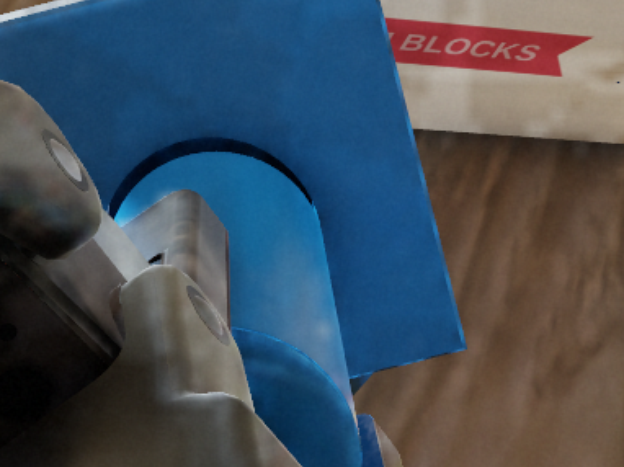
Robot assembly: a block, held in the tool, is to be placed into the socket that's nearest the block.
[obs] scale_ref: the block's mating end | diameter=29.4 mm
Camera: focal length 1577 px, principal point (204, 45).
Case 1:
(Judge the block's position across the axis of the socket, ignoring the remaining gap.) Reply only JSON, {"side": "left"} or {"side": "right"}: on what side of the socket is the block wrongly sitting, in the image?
{"side": "right"}
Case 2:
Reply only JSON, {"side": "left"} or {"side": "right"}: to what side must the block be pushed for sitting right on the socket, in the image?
{"side": "left"}
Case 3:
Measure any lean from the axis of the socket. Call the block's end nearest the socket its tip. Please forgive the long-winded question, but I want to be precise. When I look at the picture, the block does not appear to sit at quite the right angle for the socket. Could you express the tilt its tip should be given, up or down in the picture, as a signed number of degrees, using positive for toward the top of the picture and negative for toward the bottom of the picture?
-8°
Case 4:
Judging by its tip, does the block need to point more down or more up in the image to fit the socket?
down
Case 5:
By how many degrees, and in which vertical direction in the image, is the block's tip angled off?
8° up
